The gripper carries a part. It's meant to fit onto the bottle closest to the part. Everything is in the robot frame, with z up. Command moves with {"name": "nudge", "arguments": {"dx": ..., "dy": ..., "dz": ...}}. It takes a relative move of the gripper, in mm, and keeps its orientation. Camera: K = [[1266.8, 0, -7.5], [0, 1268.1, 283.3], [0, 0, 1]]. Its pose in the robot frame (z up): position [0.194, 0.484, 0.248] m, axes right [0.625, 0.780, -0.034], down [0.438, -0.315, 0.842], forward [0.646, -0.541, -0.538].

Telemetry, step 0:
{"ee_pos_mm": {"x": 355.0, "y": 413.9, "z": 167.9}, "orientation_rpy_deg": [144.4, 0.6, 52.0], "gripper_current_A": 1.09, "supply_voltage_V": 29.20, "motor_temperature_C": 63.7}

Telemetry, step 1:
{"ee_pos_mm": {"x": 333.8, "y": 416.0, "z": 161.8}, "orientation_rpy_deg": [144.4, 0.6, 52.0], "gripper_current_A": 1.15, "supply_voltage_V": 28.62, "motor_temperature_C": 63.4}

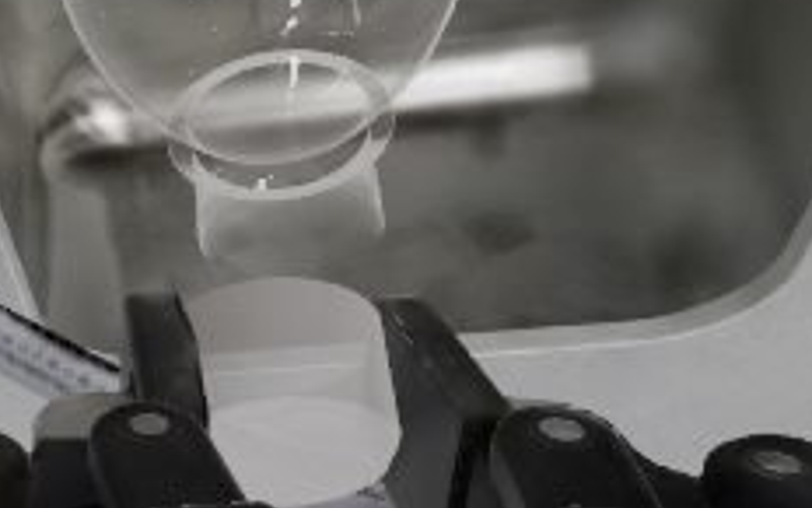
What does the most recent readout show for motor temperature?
63.4 C
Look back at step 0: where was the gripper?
{"x": 355.0, "y": 413.9, "z": 167.9}
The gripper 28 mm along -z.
{"name": "nudge", "arguments": {"dx": 0.0, "dy": 0.0, "dz": -28.0}}
